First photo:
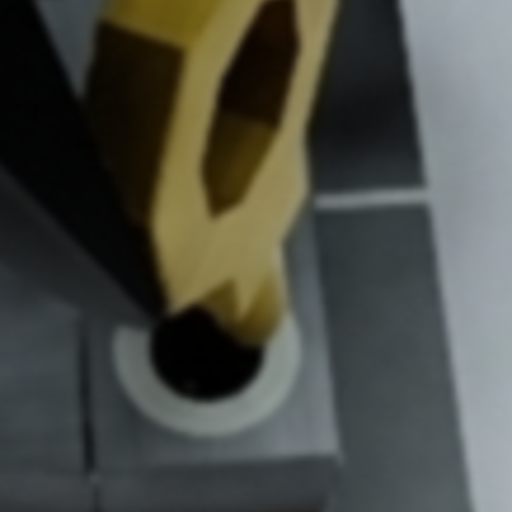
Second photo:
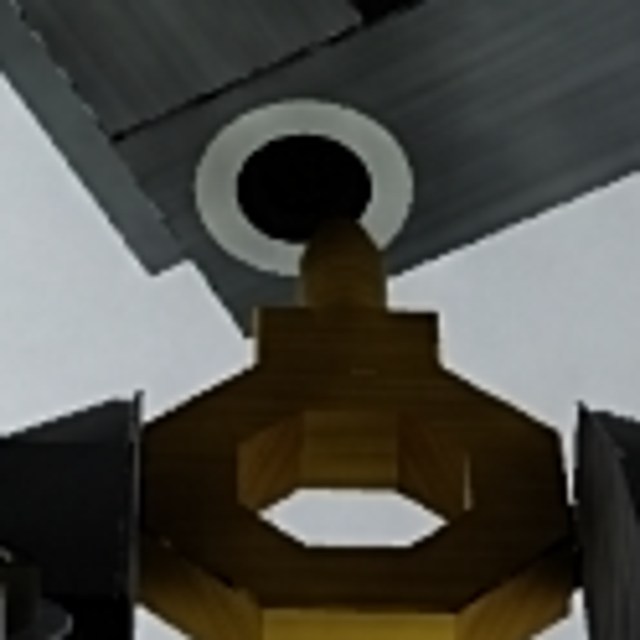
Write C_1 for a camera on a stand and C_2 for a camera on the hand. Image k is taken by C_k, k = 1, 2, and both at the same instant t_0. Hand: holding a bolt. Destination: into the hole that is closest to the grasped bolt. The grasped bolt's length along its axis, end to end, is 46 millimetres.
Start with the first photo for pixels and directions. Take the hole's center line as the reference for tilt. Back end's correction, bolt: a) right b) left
a

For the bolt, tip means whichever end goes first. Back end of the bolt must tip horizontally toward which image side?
Right

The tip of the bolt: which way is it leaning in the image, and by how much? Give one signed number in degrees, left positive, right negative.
-7°

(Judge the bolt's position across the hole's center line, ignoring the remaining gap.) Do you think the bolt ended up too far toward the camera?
No

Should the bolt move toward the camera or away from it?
toward

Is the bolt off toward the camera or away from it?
away

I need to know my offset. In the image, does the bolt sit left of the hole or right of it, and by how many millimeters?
Right of it, 4 mm

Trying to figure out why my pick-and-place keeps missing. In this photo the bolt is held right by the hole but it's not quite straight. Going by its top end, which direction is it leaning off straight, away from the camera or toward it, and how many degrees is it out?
Away from the camera, 2°

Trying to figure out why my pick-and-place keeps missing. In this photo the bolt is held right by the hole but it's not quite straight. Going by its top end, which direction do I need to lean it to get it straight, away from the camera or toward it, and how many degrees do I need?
Toward the camera, 2°
